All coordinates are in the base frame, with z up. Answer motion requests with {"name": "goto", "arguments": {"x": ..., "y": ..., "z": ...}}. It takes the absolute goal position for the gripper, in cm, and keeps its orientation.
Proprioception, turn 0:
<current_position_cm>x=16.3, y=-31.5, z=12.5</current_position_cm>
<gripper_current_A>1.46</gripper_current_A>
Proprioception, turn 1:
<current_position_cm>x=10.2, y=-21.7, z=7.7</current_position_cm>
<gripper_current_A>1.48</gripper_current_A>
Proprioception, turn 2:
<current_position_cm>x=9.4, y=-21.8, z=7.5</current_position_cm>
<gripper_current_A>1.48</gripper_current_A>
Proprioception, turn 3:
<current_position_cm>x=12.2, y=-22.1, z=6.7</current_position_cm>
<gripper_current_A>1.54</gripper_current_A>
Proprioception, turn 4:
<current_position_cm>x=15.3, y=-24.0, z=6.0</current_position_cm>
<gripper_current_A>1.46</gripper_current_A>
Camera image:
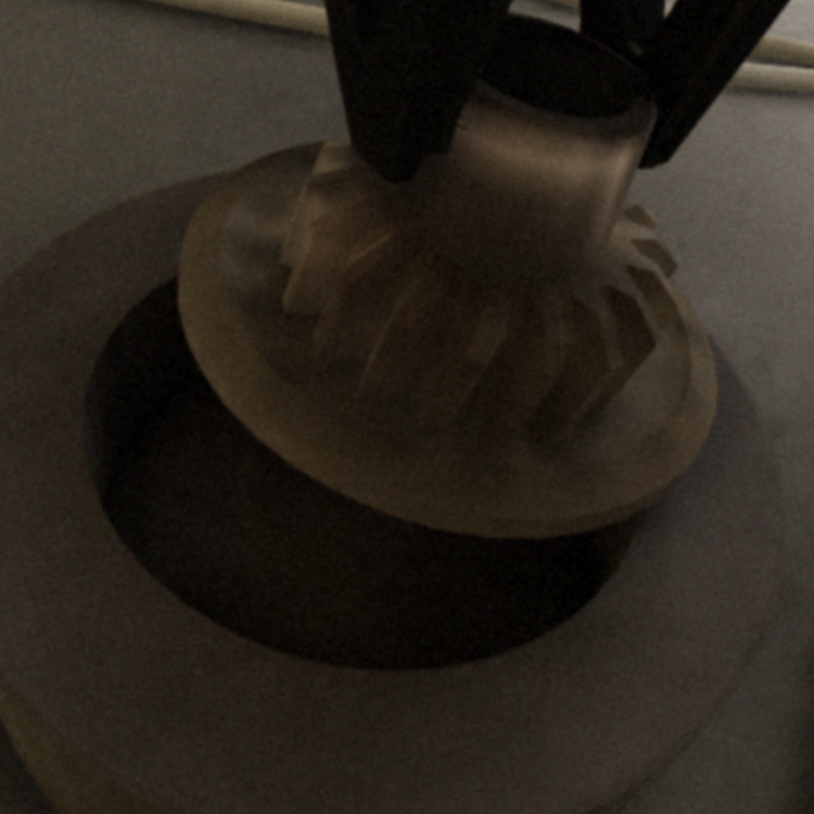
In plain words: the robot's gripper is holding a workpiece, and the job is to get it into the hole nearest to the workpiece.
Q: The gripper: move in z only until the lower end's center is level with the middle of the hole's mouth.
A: {"name": "goto", "arguments": {"x": 15.3, "y": -24.0, "z": 5.0}}

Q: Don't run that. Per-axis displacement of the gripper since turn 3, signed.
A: x=3.1, y=-1.9, z=-0.7

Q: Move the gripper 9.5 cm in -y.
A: {"name": "goto", "arguments": {"x": 15.3, "y": -33.5, "z": 6.0}}
